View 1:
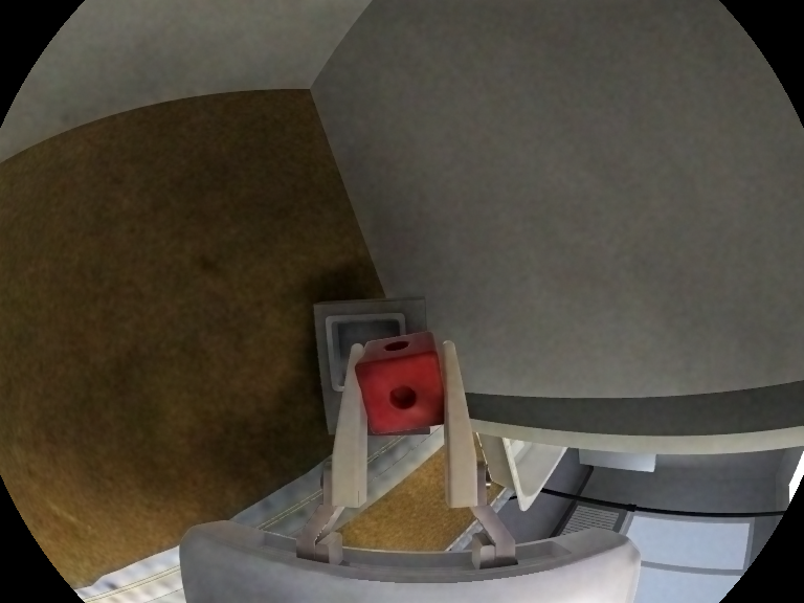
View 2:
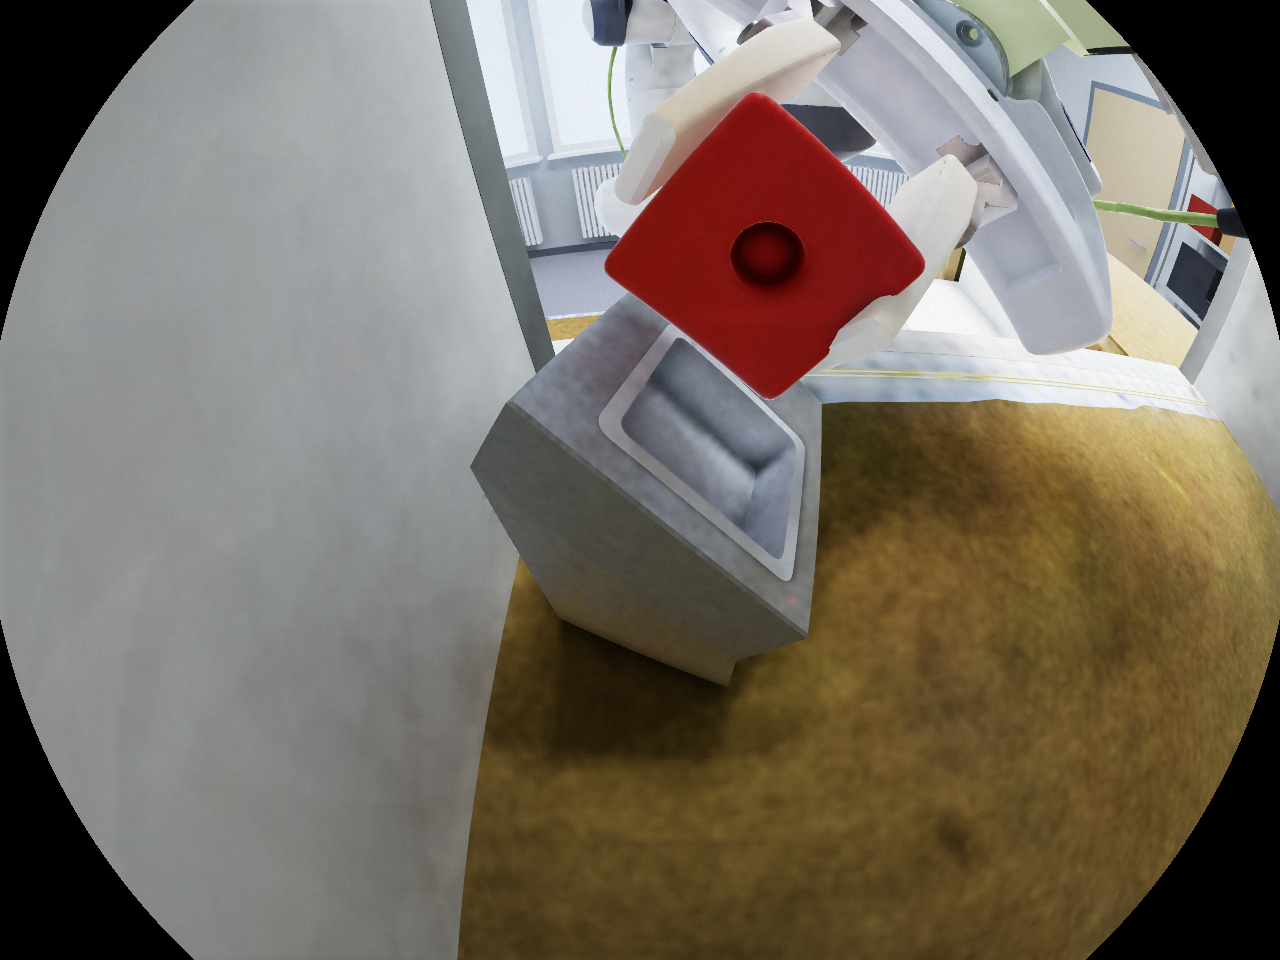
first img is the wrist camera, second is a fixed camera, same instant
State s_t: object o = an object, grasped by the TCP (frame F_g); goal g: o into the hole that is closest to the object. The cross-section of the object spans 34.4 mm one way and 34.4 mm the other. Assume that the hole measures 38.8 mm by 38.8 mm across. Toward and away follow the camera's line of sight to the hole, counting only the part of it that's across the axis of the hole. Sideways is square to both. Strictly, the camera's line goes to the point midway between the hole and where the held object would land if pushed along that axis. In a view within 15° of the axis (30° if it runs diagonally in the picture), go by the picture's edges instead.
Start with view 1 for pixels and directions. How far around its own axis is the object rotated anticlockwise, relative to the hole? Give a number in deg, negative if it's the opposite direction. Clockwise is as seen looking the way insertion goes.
7.9

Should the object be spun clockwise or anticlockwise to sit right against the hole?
clockwise

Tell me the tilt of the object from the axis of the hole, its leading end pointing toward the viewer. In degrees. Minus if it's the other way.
5.0

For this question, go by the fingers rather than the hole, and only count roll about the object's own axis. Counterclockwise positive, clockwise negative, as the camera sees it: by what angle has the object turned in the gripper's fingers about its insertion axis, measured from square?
8.4°

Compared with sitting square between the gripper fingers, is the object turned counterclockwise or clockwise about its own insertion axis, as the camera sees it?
Counterclockwise

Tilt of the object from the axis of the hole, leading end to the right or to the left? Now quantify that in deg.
1.7° left
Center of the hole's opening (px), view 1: (366, 354)
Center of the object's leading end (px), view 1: (405, 366)
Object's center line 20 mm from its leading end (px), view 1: (403, 383)
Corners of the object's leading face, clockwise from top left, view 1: (365, 341), (432, 329), (442, 389), (380, 399)
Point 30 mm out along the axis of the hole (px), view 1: (357, 369)
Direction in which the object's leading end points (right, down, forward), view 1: [0.04, -0.17, 0.98]
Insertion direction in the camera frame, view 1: [0.04, -0.08, 1.00]
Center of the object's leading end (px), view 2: (694, 304)
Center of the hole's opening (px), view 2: (727, 435)
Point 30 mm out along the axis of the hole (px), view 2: (843, 342)
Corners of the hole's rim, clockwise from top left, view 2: (678, 334), (796, 442), (781, 564), (616, 426)
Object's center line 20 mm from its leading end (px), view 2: (771, 225)
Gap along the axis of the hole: 15 mm
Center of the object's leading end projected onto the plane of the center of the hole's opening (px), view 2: (648, 354)
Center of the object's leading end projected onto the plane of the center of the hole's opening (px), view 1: (406, 358)
